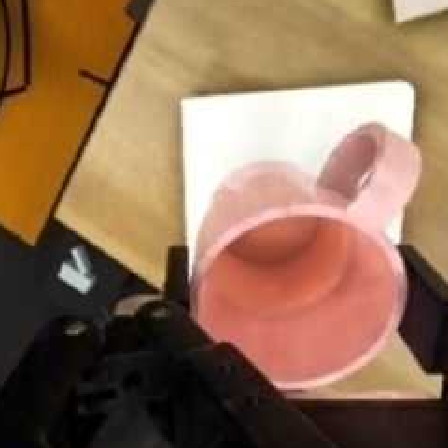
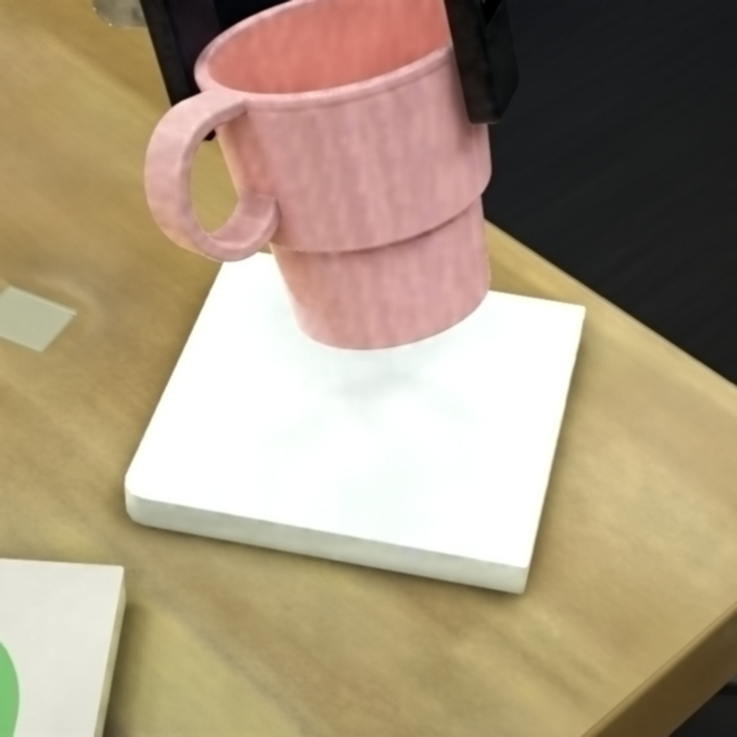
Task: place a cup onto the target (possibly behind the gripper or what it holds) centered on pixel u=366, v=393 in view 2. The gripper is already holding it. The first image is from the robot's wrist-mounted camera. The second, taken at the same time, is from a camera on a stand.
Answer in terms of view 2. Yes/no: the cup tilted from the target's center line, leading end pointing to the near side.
Yes
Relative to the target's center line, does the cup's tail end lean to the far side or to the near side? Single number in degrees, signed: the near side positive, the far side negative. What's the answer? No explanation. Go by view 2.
-12.2
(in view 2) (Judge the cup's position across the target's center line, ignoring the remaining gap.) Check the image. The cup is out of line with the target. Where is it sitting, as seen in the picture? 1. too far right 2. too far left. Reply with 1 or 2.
1
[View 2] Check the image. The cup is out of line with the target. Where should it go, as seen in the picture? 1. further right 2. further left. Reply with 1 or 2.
2
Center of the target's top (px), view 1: [286, 197]
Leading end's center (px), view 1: [265, 216]
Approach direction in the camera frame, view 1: [0.33, -0.32, 0.89]
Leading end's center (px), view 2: [392, 298]
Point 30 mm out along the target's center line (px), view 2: [373, 303]
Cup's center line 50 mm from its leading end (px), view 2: [349, 103]
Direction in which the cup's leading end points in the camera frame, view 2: [0.20, 0.84, 0.51]
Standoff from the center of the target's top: 31.6 mm
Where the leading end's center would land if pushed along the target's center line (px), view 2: [384, 394]
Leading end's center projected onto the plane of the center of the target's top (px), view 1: [277, 199]
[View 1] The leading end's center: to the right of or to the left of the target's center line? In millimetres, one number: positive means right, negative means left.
-4.2
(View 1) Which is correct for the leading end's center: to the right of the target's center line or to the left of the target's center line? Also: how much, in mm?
Left, 4.2 mm
